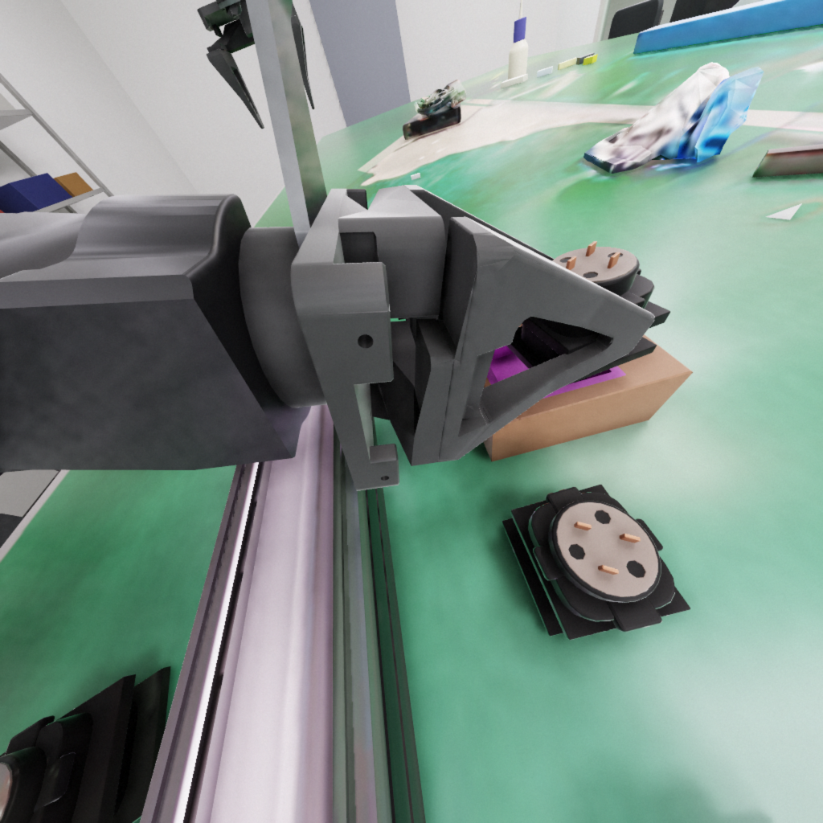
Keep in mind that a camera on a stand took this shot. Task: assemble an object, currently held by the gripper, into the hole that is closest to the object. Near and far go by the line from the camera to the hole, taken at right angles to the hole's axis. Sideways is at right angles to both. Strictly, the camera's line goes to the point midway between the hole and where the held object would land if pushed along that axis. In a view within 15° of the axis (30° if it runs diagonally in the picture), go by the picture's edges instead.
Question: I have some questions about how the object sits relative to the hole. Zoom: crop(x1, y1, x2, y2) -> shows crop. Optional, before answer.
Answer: crop(300, 120, 700, 520)
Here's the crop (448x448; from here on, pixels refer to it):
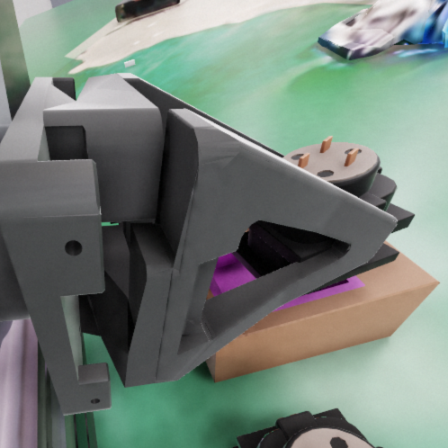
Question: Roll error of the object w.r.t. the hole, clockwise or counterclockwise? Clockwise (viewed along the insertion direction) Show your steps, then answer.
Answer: Across its leading end, its midline runs from (249, 272) to (350, 233)
Matched to the hole, that would run from (246, 268) to (354, 236)
So it's rolled about 6° counterclockwise
So: Counterclockwise
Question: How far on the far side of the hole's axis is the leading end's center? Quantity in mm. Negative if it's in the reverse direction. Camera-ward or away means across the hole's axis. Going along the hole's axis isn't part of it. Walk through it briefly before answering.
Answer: Leading end at (299, 252), hole at (265, 265)
Gap along the axis ≈ 9.4 mm
Pushed straight in, it lands at (294, 269)
Its miss has a component of 1.1 px closer to the camera
Scale that way ≈ 1.6 px/mm
Offset = 1.1 / 1.6 = 0.7 mm
So: -0.7
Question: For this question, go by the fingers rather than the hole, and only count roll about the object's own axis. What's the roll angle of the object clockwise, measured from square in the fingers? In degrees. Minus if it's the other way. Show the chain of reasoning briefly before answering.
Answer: Across its leading end, its midline runs from (249, 272) to (350, 233)
Square in the fingers, that would run from (246, 268) to (354, 236)
So it's rolled about 6° counterclockwise
So: -6
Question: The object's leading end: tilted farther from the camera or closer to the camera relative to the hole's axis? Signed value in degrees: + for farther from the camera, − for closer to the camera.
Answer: -3
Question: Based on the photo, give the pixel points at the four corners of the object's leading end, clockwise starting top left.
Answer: (224, 246), (314, 212), (395, 260), (280, 304)
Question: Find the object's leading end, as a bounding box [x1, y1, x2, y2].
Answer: [224, 212, 395, 304]
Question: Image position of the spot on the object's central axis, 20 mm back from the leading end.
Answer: (312, 207)
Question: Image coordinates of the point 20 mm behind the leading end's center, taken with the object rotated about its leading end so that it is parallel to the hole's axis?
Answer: (314, 208)
